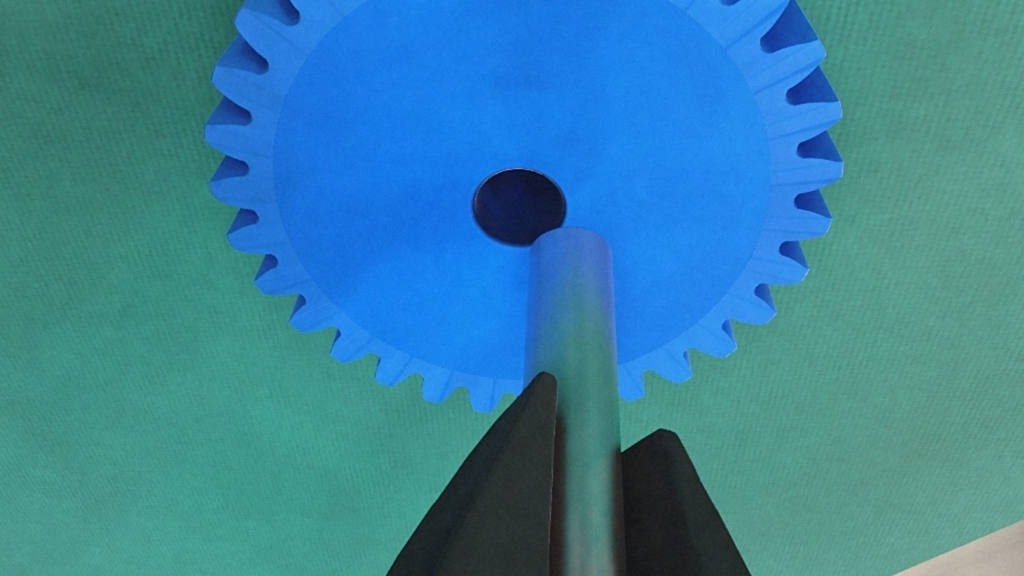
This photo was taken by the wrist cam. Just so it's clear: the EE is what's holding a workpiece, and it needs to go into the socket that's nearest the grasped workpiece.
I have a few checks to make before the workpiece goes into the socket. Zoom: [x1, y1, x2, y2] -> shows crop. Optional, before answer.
[310, 56, 830, 576]
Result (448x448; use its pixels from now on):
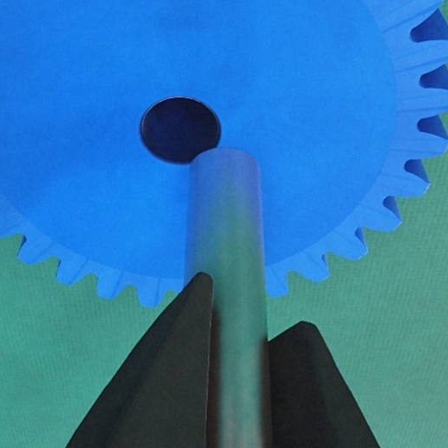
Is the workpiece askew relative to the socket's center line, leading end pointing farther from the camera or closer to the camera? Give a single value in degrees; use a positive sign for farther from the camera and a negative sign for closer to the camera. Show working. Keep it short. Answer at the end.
If it were straight, the workpiece would be seen about 37° from end-on
It's seen about 47° from end-on
Its back end leans 47 - 37 = 10° farther from the camera, so its leading end points closer to the camera
Answer: -10
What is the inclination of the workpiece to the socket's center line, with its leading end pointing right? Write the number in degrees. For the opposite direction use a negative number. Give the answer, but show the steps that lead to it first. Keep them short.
Leading end at [224, 171]
30 mm back along its center line: [224, 326]
If it were straight, that would be at [226, 305]
The difference has a component of 1.1 px left
At about 7.25 px/mm, that's 1.1 / 7.25 = 0.2 mm
Its back end leans asin(0.2 / 30) = 0° that way
Answer: 0
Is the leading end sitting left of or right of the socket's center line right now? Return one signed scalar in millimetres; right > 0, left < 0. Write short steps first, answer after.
Leading end at [224, 171], socket at [180, 132]
Gap along the axis ≈ 11.5 mm
Pushed straight in, it lands at [223, 132]
Its miss has a component of 43.5 px right
Scale that way ≈ 5.52 px/mm
Offset = 43.5 / 5.52 = 7.9 mm
Answer: 7.9
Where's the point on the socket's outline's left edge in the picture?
[141, 131]
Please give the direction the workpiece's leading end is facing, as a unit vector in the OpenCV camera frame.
[0.05, -0.76, 0.65]
